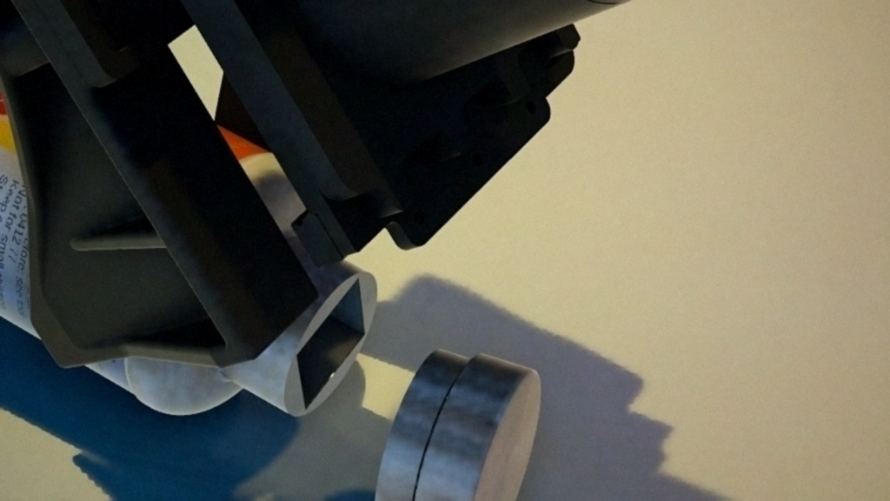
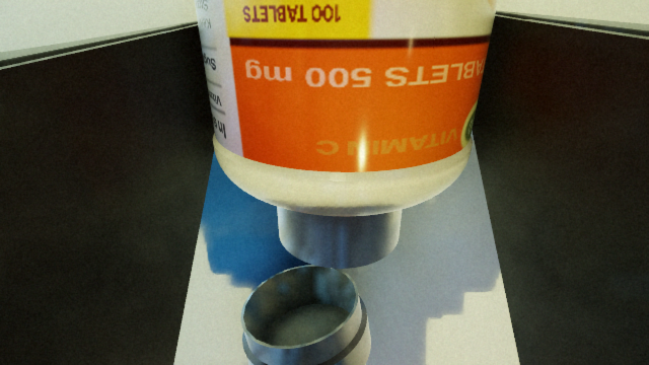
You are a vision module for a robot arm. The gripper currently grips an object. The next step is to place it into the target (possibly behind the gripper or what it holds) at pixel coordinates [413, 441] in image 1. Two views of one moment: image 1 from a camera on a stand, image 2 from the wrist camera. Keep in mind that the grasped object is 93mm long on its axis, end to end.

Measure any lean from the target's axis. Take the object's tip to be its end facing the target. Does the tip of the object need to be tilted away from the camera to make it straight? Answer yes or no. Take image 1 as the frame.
yes
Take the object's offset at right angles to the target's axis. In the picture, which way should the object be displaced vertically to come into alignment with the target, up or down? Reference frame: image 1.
Down
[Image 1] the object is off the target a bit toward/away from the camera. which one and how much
away, 9.7 mm
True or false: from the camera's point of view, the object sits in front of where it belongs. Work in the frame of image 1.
False
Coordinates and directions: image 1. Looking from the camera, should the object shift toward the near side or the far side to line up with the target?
Near side
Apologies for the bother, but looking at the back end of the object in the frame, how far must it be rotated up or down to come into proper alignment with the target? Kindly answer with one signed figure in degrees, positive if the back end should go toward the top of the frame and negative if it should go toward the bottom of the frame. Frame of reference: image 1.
-10.7°
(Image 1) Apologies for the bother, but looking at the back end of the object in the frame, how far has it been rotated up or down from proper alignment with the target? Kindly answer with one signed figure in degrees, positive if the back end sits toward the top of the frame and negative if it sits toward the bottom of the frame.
+10.7°
